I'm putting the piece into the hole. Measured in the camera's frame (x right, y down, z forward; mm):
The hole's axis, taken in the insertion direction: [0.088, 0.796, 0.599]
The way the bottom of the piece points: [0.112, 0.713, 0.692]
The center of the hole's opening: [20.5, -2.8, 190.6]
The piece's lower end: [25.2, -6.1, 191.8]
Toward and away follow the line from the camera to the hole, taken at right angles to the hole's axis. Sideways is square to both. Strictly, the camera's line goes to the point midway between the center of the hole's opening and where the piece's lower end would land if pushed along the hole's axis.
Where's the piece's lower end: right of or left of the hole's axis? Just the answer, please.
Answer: right

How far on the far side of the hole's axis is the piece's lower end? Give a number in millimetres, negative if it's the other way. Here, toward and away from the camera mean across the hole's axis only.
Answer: 3

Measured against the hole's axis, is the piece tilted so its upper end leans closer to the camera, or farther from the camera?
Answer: closer

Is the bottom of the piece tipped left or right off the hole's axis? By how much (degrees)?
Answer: 0.8° right
